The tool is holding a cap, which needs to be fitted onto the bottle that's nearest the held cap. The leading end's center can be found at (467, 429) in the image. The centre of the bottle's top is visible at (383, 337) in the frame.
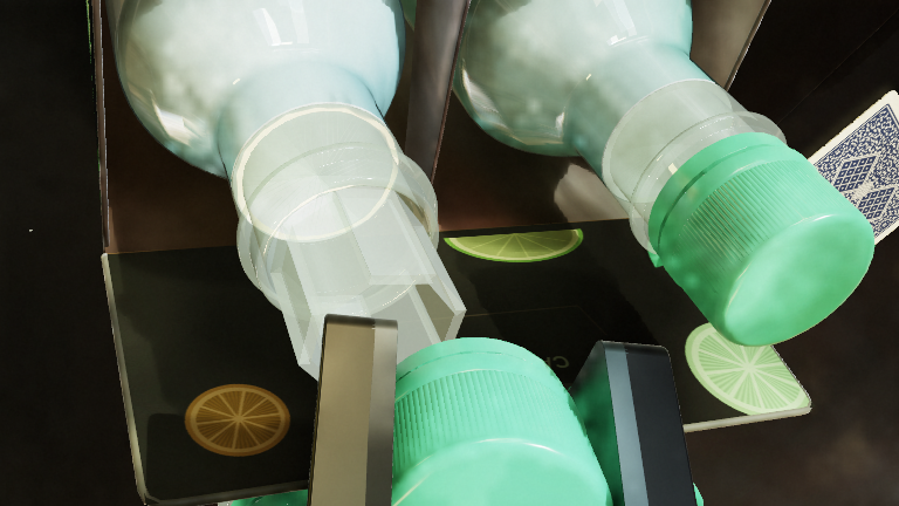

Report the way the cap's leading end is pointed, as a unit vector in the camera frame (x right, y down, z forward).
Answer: [-0.11, -0.39, 0.91]
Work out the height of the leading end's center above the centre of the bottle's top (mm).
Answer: 9.7 mm
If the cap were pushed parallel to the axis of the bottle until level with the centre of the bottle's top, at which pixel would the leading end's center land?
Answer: (439, 368)
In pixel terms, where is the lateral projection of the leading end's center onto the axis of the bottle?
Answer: (409, 400)
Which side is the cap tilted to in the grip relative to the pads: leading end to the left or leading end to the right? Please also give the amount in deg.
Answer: Left, 1°
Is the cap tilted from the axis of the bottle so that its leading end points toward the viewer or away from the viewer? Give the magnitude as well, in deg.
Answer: Away, 22°
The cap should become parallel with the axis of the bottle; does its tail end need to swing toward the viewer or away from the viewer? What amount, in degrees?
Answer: Away, 22°
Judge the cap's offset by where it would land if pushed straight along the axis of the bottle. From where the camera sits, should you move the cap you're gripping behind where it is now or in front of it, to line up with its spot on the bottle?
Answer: In front
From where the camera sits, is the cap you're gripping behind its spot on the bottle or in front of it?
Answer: Behind
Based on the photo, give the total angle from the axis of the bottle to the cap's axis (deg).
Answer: 23°
